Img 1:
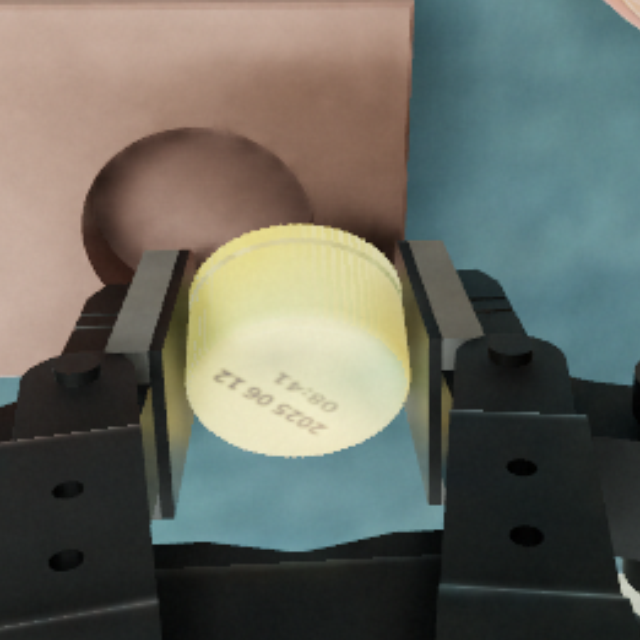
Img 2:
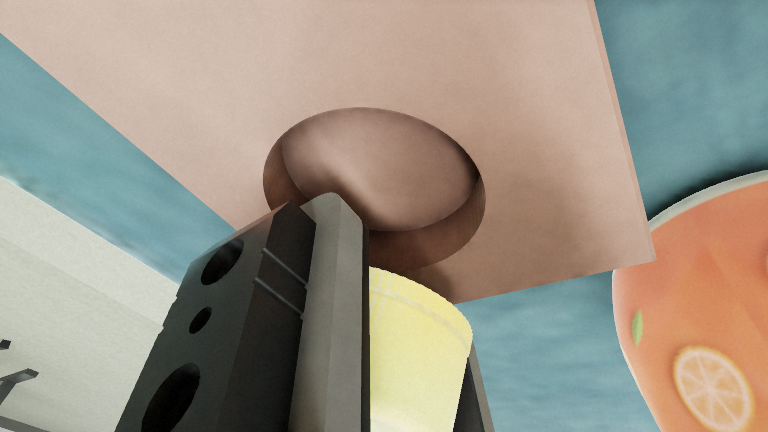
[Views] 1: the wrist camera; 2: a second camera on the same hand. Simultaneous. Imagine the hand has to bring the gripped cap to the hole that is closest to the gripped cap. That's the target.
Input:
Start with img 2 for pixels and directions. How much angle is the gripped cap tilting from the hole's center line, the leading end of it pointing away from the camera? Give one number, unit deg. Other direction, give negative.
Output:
-8
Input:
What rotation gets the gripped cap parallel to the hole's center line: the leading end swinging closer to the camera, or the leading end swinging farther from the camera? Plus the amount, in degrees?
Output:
Farther, 8 degrees
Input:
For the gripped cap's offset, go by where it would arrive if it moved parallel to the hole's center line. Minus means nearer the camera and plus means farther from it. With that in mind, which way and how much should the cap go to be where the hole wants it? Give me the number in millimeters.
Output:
-15.2 mm
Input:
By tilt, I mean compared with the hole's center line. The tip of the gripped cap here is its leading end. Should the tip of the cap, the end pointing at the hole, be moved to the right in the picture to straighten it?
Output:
No
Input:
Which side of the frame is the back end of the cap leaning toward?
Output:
Left
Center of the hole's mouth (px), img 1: (198, 233)
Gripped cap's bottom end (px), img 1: (296, 301)
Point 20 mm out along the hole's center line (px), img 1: (188, 308)
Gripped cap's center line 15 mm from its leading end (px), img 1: (298, 383)
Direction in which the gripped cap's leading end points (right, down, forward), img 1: [-0.06, -0.64, 0.77]
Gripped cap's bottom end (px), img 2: (380, 312)
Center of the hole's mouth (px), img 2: (372, 205)
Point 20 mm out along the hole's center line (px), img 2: (350, 319)
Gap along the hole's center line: 0.97 cm
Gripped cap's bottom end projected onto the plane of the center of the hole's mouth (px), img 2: (386, 266)
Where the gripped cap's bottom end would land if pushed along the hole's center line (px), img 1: (295, 266)
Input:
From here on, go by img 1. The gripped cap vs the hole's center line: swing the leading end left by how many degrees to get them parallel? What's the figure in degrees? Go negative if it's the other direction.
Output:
-1
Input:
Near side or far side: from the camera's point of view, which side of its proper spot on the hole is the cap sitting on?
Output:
Far side
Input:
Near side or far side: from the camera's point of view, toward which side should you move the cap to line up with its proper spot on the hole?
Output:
Near side
